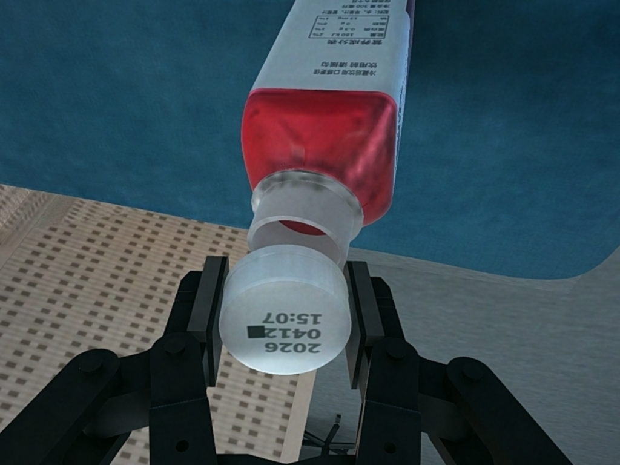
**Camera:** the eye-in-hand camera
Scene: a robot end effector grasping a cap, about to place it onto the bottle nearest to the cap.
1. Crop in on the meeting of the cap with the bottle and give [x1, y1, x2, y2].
[200, 180, 380, 360]
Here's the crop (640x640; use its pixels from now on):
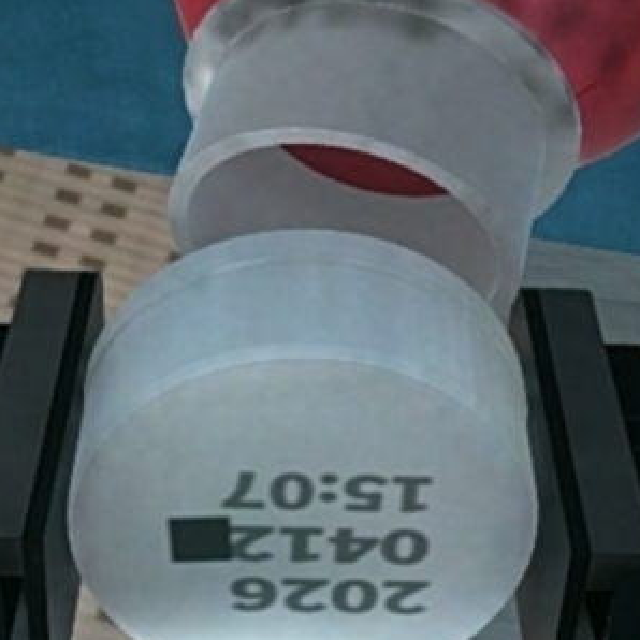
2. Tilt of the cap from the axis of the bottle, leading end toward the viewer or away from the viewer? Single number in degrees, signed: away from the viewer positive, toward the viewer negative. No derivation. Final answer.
20
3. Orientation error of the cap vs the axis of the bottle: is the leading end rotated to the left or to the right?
Left
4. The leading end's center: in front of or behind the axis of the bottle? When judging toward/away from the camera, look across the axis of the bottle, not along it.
Behind
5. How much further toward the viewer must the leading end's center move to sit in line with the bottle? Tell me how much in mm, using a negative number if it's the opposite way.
6.9
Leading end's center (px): [305, 407]
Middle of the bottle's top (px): [341, 251]
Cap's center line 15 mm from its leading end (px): [304, 524]
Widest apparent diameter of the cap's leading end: 439 px
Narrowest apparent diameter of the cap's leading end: 335 px
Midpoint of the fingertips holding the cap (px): [306, 390]
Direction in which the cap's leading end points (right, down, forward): [-0.04, -0.55, 0.84]
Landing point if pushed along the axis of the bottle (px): [336, 294]
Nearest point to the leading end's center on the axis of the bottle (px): [308, 366]
